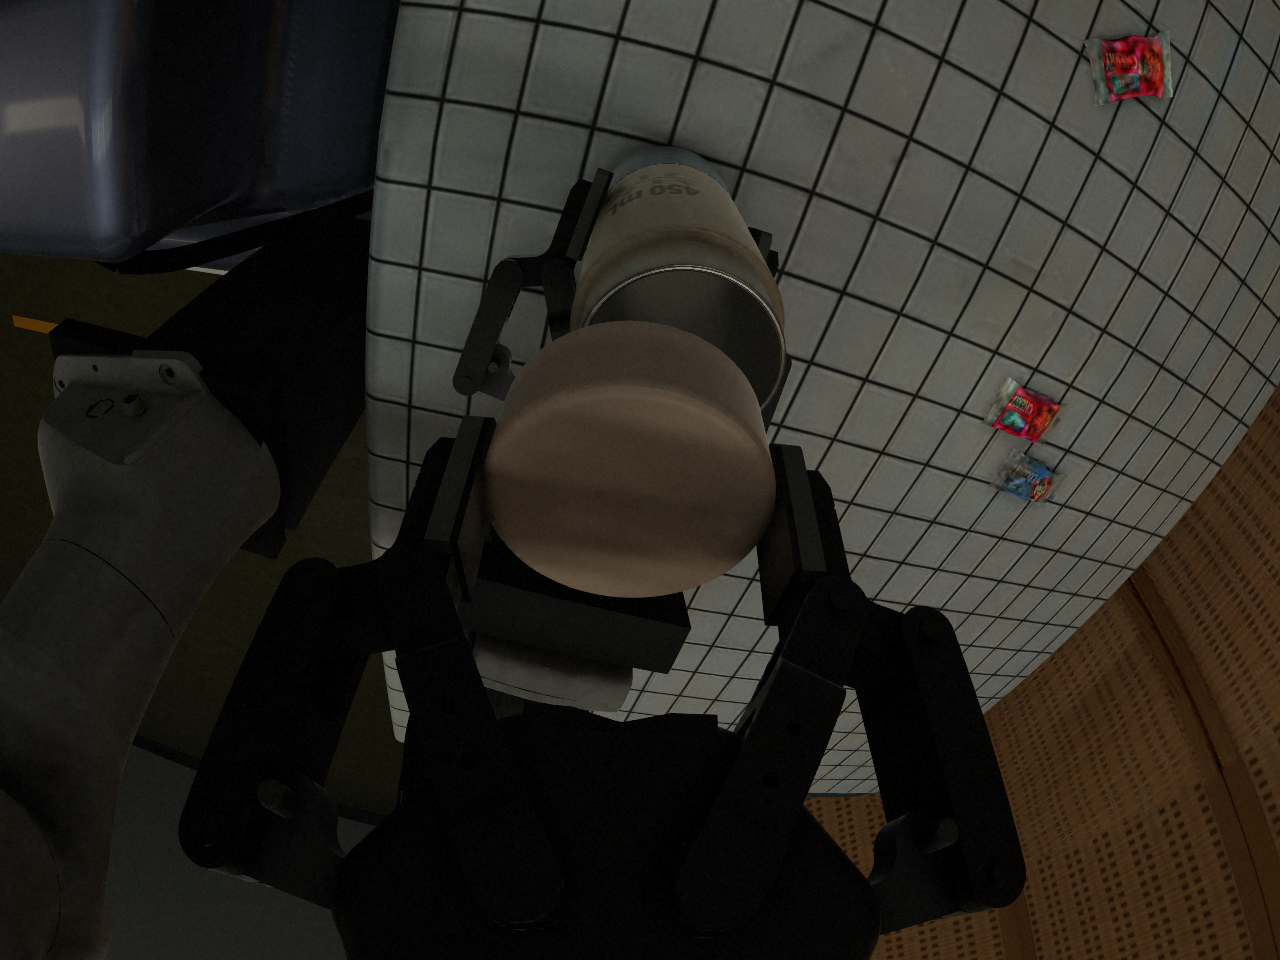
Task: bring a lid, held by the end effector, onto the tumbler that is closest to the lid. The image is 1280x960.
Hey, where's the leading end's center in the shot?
[631, 436]

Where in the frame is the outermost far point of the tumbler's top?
[682, 449]

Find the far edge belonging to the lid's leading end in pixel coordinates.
[637, 527]

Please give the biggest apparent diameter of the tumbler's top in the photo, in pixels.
212 px

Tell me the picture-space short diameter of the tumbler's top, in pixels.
184 px

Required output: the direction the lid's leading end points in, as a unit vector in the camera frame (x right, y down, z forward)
[0.02, -0.66, 0.75]

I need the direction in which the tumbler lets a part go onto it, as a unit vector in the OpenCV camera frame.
[0.01, -0.65, 0.76]

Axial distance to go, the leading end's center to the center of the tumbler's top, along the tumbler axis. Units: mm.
21.6 mm

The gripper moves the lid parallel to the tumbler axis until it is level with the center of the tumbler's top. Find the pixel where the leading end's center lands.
[633, 390]

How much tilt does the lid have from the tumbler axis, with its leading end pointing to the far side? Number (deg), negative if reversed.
-1

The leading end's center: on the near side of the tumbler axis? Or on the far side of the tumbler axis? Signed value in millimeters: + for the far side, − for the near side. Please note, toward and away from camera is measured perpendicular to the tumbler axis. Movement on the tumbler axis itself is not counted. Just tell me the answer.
7.7

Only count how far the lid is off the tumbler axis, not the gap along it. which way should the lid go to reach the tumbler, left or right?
right

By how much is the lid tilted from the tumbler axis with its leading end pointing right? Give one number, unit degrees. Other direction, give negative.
1
